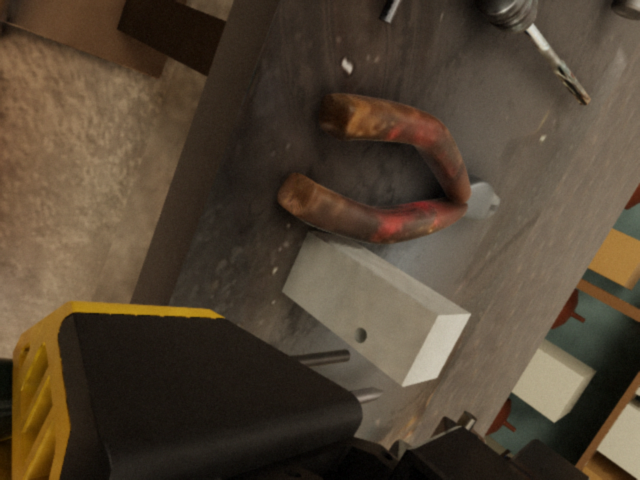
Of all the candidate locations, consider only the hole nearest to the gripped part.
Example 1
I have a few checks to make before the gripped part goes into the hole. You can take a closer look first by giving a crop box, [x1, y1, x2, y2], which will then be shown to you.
[270, 290, 370, 390]
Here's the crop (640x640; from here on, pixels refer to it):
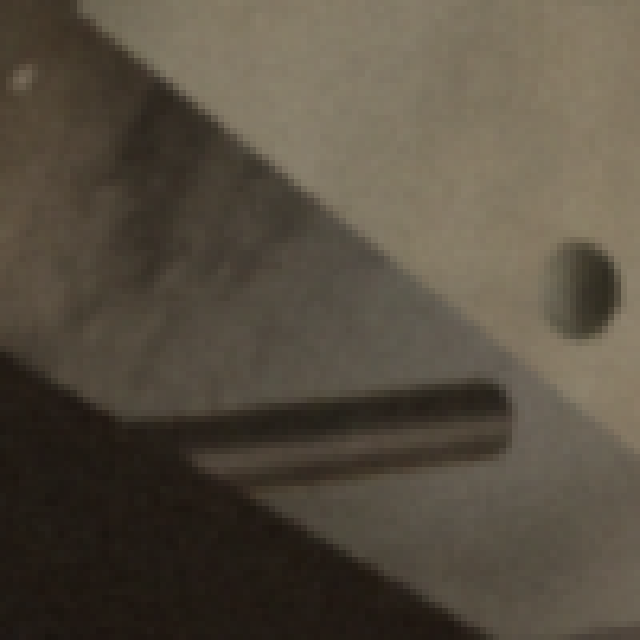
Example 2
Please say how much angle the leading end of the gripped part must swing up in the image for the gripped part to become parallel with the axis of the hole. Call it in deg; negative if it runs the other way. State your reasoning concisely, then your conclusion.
Leading end at (487, 419)
20 mm back along its center line: (281, 438)
If it were straight, that would be at (282, 447)
The difference has a component of 9.2 px up in the image
At about 18.26 px/mm, that's 9.2 / 18.26 = 0.5 mm
Its tail end leans asin(0.5 / 20) = 1° that way, so its leading end points down in the image
Final answer: 1
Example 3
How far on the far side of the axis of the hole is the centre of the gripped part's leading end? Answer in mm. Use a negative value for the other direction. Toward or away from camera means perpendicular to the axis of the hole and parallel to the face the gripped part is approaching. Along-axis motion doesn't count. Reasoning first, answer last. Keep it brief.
Leading end at (487, 419), hole at (578, 290)
Gap along the axis ≈ 8.8 mm
Pushed straight in, it lands at (568, 407)
Its miss has a component of 25.2 px farther from the camera
Scale that way ≈ 13.2 px/mm
Offset = 25.2 / 13.2 = 1.9 mm
Final answer: 1.9
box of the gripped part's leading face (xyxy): [454, 377, 521, 460]
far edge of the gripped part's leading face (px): (454, 422)
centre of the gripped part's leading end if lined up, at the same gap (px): (498, 297)
